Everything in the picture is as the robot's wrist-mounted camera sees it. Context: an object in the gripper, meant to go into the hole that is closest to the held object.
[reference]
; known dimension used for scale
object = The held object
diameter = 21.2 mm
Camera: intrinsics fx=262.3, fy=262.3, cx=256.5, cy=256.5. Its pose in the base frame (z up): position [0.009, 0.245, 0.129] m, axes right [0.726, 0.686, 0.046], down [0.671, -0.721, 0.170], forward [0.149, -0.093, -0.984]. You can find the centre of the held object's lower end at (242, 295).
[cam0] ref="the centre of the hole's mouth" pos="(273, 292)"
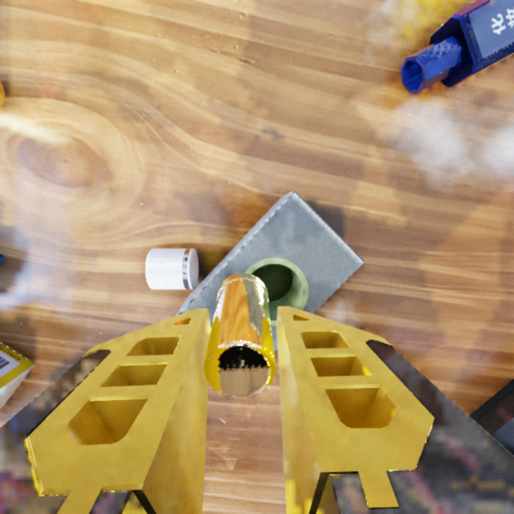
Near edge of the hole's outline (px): (269, 264)
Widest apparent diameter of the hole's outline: 59 px
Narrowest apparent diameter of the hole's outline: 56 px
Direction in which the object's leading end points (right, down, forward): [-0.03, -0.39, 0.92]
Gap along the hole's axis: 4.3 mm
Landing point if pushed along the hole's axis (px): (243, 292)

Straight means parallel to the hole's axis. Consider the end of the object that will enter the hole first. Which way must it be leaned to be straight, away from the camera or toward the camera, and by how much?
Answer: Away from the camera, 13°

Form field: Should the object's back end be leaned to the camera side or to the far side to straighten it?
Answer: The back end should be leaned 13° to the camera side.

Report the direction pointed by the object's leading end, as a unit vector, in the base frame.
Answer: [-0.15, 0.17, -0.97]

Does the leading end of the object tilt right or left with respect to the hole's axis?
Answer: Right

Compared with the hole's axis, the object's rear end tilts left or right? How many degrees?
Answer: Left, 3 deg

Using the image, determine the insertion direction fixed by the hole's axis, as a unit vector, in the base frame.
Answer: [0.00, 0.00, -1.00]

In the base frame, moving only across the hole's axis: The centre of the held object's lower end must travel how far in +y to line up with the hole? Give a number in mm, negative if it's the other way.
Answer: 9.0

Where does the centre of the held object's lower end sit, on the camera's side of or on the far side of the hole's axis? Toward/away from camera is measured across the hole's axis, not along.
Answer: Camera's side

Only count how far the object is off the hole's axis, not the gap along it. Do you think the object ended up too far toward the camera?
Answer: Yes

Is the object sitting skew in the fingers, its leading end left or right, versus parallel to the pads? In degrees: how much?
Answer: 0 deg
